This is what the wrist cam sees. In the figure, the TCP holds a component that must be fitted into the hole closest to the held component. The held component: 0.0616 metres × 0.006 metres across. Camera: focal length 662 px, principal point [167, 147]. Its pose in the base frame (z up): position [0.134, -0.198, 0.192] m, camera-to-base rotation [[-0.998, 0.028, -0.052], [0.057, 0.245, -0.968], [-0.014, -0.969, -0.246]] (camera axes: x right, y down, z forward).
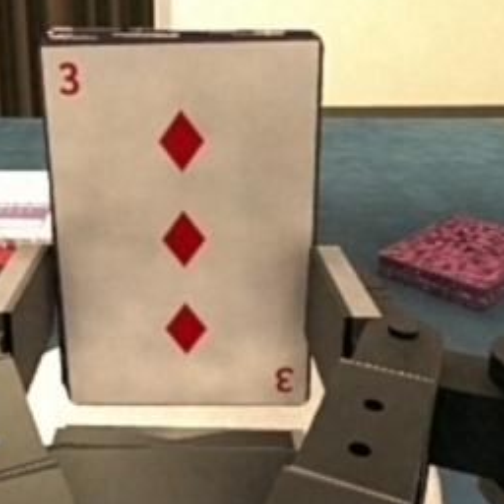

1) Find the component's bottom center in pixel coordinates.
[184, 399]
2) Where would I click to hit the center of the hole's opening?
[186, 438]
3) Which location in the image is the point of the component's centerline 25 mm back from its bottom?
[183, 310]
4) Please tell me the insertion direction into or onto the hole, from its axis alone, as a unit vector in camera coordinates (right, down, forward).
[0.01, 0.97, 0.25]
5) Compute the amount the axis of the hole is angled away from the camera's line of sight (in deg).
52°
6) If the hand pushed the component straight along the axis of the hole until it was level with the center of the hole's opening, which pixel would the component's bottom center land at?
[184, 448]
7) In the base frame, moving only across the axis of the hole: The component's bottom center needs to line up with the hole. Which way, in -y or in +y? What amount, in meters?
-y, 0.0035 m
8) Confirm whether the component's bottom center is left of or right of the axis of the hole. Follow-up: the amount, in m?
left, 0.0005 m
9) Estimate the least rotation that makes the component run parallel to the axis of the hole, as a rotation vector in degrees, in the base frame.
[3, 0, 0]
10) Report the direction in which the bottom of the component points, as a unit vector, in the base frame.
[0.00, -0.05, -1.00]
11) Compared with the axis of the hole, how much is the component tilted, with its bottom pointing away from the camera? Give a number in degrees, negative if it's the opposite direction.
+3
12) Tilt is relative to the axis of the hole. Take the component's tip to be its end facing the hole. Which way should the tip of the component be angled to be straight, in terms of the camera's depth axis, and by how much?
Toward the camera, 3°
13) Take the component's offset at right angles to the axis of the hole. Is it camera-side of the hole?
Yes.
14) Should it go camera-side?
No.
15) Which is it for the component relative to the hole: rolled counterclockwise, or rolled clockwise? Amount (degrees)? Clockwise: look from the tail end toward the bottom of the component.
counterclockwise, 1°
